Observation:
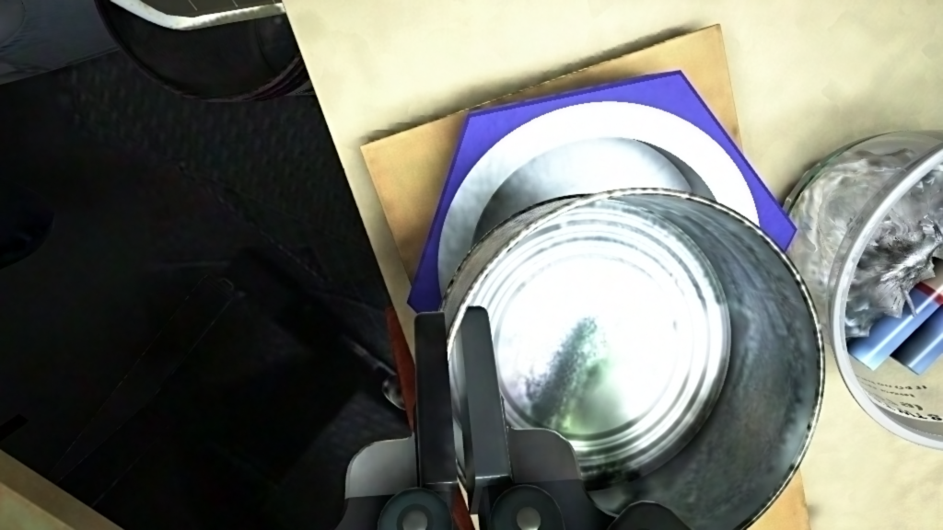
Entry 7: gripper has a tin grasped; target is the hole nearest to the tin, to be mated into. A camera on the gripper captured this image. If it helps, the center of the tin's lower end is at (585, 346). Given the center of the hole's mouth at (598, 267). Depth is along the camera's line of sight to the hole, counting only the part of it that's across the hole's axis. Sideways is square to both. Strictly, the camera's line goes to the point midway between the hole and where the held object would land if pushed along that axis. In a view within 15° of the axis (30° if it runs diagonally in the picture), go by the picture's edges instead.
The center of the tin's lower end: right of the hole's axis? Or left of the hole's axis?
Left
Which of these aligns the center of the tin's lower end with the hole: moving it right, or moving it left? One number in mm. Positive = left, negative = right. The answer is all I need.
-15
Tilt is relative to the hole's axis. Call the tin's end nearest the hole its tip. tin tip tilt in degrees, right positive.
-12
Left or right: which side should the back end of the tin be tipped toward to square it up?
Left
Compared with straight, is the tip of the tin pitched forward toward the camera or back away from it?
The tip is pitched back away from the camera.
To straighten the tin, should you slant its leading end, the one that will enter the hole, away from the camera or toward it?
toward
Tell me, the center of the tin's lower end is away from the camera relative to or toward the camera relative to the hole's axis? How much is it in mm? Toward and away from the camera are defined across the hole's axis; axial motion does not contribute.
Away, 5 mm
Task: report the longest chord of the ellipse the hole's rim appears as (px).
263 px
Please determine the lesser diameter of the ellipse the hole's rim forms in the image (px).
241 px
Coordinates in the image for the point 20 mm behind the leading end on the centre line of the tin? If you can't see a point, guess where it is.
(612, 367)
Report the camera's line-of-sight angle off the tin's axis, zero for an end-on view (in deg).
23 degrees
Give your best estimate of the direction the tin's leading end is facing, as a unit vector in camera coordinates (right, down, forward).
[-0.12, -0.11, 0.99]
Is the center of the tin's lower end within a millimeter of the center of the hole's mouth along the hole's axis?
No
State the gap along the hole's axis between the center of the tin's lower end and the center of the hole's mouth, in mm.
37 mm
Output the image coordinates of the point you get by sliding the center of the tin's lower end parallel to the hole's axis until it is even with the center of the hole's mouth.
(565, 299)
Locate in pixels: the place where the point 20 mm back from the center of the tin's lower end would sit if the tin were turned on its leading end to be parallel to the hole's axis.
(601, 381)
